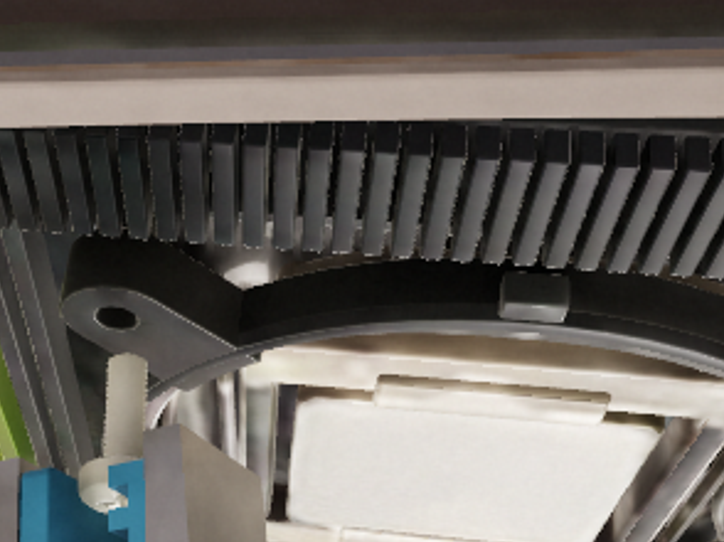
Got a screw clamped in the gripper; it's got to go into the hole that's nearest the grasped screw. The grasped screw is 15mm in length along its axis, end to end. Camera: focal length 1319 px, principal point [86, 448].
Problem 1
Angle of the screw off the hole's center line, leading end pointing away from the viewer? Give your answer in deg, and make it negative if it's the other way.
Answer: -0.1
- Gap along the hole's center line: 5.5 mm
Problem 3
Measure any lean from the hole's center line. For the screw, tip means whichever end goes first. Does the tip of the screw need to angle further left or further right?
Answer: Further right
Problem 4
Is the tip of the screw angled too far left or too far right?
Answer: Too far left
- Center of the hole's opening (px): [116, 319]
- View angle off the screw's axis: 61.5°
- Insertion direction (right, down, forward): [0.16, -0.89, 0.42]
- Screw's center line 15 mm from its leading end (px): [122, 501]
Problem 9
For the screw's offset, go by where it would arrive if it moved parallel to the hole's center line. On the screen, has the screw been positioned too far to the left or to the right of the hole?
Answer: It has been positioned too far to the right.
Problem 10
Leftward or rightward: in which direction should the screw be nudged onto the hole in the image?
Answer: Leftward
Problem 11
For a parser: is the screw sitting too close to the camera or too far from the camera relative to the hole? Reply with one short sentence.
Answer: It is too close to the camera.
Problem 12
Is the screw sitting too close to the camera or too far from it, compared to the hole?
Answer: Too close
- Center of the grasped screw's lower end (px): [127, 360]
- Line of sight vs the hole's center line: 59.5°
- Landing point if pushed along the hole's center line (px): [135, 312]
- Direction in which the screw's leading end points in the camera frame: [0.05, -0.91, 0.42]
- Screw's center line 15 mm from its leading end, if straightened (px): [104, 499]
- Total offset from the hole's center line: 2.7 mm
